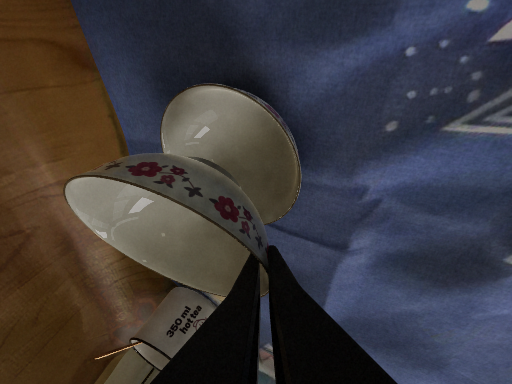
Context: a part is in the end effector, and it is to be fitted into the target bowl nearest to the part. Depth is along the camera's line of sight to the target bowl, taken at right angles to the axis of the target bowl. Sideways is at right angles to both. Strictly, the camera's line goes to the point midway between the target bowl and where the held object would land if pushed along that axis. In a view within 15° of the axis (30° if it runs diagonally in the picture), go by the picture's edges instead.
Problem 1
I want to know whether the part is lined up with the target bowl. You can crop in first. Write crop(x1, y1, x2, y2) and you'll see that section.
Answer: crop(70, 30, 340, 300)
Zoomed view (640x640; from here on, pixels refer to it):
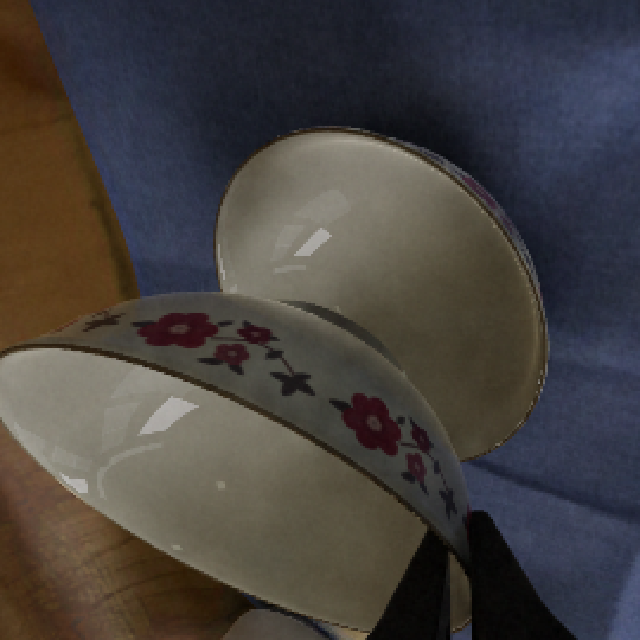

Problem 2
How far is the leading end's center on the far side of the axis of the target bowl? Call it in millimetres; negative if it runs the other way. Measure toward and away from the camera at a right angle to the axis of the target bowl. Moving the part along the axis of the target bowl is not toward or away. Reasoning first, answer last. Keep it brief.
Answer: Leading end at (325, 367), target bowl at (366, 321)
Gap along the axis ≈ 24.0 mm
Pushed straight in, it lands at (380, 312)
Its miss has a component of 16.4 px nearer to the camera
Scale that way ≈ 2.99 px/mm
Offset = 16.4 / 2.99 = 5.5 mm
=> -5.5

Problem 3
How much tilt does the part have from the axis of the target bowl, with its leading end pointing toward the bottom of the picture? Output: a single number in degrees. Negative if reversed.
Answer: -13

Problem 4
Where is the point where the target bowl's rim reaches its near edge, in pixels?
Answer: (480, 210)

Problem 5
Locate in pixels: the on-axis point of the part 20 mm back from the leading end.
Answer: (281, 442)

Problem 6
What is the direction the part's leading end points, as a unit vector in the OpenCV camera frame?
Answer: [0.33, -0.75, 0.57]

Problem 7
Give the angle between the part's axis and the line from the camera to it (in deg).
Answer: 58

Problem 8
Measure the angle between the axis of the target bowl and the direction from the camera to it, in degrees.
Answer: 44
